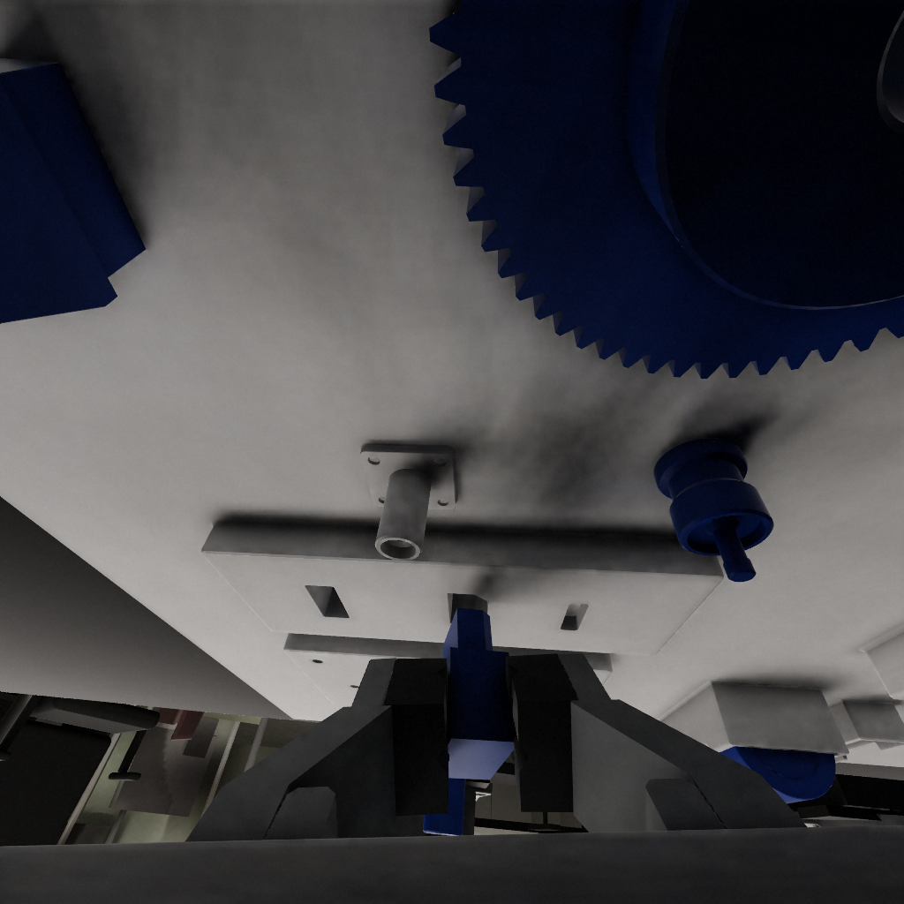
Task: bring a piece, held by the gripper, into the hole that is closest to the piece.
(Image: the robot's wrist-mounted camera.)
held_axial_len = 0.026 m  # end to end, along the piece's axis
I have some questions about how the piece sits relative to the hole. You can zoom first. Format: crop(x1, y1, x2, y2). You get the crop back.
crop(250, 470, 600, 820)
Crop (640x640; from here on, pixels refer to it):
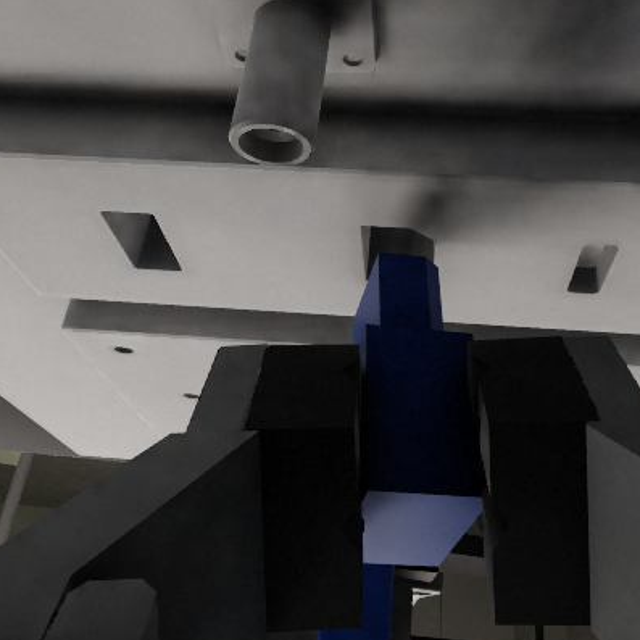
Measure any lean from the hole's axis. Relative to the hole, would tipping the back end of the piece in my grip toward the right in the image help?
No
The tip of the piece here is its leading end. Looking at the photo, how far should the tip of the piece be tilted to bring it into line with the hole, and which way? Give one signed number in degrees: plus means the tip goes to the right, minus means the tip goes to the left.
5°
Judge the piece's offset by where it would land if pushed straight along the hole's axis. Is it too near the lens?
Yes
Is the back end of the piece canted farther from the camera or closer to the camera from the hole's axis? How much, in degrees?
closer, 9°
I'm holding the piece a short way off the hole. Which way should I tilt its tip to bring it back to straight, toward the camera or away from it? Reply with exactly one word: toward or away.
toward
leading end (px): (395, 290)
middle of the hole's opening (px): (398, 257)
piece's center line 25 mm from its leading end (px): (405, 516)
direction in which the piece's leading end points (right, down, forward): [-0.01, -0.62, 0.79]
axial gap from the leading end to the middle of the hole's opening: 8 mm
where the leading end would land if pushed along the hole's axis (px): (398, 234)
